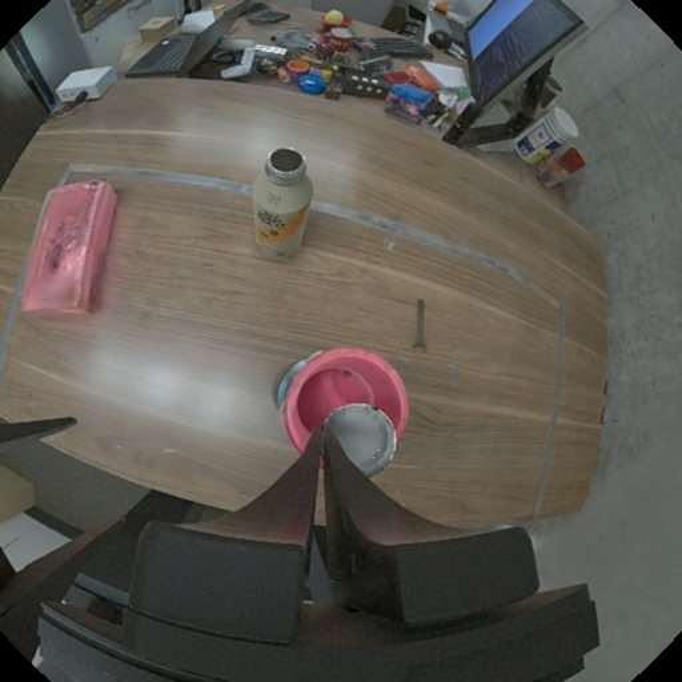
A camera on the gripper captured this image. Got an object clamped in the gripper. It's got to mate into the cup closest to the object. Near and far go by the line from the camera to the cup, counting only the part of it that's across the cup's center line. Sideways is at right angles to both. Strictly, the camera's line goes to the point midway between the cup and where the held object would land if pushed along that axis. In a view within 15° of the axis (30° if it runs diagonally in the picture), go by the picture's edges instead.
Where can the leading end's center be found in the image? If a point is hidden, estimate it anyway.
(354, 437)
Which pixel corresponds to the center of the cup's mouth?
(350, 412)
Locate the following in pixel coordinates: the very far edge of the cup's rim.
(393, 437)
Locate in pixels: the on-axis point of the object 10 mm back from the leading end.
(356, 440)
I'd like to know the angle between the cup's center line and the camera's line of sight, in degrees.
16 degrees
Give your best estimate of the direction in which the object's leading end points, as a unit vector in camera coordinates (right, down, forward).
[-0.09, 0.16, 0.98]
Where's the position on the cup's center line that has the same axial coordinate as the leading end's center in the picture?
(353, 413)
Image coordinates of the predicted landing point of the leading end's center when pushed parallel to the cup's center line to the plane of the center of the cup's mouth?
(351, 435)
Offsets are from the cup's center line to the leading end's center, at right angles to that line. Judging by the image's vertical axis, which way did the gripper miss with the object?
Down
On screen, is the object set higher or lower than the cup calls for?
lower
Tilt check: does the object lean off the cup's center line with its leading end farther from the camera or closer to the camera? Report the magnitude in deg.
Farther, 8 degrees
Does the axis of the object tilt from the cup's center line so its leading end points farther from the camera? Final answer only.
Yes
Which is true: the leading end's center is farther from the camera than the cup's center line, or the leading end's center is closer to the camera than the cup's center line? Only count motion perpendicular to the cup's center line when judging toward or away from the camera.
Farther
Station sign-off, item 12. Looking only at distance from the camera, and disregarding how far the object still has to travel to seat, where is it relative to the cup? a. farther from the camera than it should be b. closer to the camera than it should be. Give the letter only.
a
